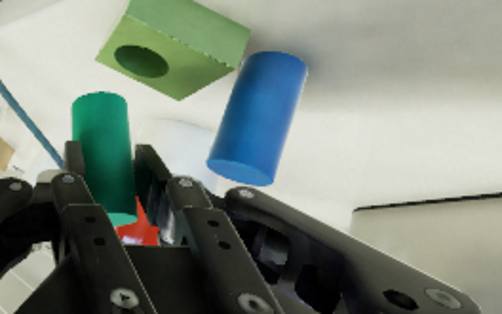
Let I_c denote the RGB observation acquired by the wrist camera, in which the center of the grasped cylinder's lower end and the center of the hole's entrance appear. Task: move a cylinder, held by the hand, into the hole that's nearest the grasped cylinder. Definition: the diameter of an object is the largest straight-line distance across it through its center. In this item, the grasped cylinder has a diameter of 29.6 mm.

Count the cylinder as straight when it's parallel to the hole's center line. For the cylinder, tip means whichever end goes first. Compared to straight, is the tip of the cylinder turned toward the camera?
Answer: No
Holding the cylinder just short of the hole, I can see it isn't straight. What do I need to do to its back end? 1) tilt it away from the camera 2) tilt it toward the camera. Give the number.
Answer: 1
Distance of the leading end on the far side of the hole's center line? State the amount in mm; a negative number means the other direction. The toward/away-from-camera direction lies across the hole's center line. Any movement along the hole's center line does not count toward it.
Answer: 2
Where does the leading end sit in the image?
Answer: [98, 106]
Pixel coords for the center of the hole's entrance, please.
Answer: [140, 62]
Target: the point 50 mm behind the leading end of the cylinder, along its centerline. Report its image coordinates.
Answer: [103, 197]
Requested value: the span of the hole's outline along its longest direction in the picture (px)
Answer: 57 px
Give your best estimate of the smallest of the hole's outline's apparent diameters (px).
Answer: 29 px
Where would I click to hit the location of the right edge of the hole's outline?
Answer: [167, 72]
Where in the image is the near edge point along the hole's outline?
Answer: [147, 48]
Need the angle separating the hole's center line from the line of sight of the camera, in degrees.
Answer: 61 deg
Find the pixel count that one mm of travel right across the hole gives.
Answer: 1.9
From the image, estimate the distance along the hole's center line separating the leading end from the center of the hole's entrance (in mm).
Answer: 32 mm
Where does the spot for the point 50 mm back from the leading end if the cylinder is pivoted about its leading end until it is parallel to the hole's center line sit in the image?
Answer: [60, 191]
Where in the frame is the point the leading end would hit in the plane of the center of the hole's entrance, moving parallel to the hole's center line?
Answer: [121, 56]
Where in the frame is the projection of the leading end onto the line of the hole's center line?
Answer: [118, 113]
